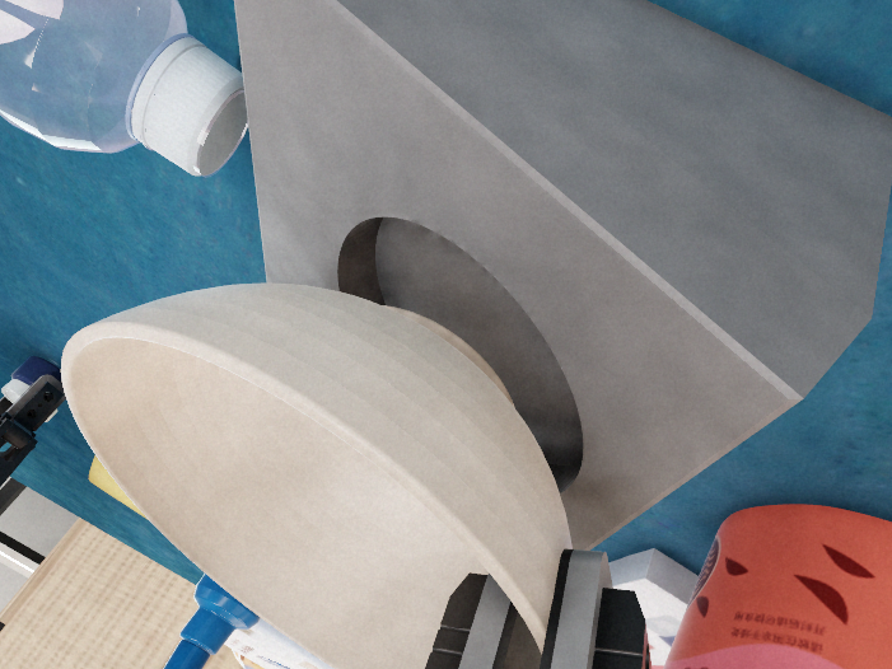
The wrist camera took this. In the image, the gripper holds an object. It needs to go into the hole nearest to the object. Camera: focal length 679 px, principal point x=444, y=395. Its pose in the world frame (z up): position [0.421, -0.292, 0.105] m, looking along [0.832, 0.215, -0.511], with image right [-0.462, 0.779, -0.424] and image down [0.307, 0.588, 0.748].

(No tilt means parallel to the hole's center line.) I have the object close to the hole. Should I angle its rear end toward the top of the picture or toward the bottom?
Top
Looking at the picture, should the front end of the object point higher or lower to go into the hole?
lower
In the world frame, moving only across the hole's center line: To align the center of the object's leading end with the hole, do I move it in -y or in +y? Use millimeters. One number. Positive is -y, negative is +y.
1
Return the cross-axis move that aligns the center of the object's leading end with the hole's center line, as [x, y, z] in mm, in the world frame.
[-0.9, -1.0, -0.2]
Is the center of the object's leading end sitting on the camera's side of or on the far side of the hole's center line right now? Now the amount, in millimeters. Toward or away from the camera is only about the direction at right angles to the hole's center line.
Far side, 1 mm
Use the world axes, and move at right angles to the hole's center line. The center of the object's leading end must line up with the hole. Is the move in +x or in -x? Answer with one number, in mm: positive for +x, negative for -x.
-1
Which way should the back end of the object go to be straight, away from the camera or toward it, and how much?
Away from the camera, 12 degrees.
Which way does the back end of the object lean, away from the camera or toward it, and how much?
Toward the camera, 12 degrees.
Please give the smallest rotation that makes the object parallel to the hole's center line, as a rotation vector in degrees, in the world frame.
[10, 12, 2]
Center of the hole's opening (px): x=445, y=367
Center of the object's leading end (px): x=417, y=394
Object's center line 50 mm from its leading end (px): x=293, y=548
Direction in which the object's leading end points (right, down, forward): [0.50, -0.65, 0.58]
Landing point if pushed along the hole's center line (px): x=446, y=371
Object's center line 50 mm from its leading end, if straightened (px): x=253, y=523
